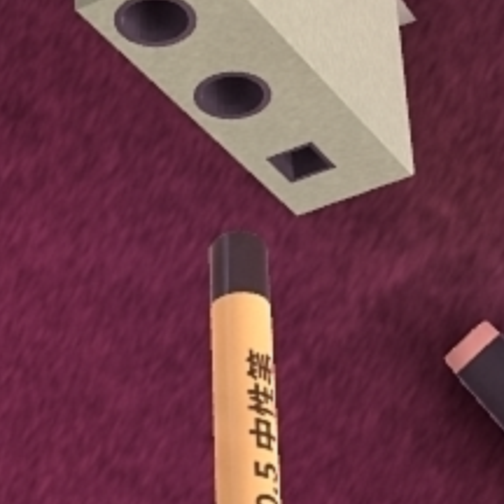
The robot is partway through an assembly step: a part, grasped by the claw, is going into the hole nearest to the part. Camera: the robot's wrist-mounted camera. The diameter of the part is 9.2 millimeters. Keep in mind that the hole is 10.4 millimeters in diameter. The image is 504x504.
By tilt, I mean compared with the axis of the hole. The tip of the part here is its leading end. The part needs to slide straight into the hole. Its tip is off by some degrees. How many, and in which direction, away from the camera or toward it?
2 degrees, away from the camera.
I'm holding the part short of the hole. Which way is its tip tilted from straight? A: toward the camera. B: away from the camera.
B
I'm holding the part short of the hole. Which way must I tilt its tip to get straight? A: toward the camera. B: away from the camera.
A
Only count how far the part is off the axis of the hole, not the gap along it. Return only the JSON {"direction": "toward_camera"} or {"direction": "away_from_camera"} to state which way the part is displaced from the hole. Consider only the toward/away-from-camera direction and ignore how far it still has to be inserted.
{"direction": "away_from_camera"}
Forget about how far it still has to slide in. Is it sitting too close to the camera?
No
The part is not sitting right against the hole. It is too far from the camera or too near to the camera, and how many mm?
Too far from the camera, by 4.1 mm.
